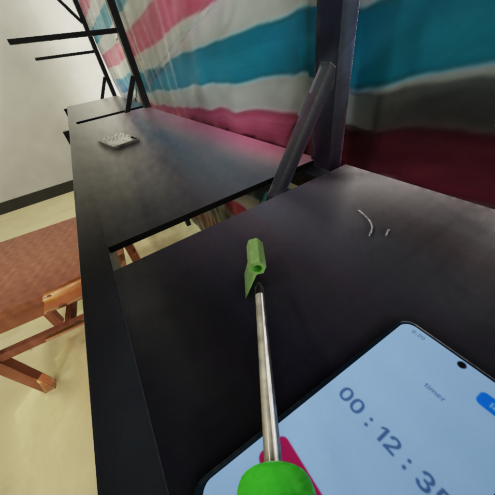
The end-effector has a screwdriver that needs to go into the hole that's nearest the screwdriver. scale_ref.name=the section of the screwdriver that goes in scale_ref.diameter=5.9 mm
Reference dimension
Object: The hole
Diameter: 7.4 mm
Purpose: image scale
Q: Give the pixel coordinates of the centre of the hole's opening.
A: (257, 268)

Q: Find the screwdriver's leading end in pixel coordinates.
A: (258, 282)

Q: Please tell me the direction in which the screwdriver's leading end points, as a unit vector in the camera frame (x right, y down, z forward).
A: [0.00, -0.41, 0.91]

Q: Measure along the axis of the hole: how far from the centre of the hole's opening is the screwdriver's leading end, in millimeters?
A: 19.8 mm

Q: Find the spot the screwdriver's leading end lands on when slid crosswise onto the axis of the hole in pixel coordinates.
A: (259, 288)

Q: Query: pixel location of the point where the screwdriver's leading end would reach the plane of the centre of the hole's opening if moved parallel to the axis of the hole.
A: (256, 263)

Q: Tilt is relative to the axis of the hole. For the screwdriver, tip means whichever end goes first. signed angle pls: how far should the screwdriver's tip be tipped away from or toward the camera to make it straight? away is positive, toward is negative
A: -15°

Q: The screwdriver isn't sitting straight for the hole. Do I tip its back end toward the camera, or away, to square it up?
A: Away

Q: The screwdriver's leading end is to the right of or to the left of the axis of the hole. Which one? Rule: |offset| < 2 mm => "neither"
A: neither

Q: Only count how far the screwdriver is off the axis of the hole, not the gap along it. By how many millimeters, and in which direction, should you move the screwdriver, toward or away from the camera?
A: 5.6 mm away from the camera

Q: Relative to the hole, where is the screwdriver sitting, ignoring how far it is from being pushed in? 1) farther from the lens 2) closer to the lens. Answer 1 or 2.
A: 2
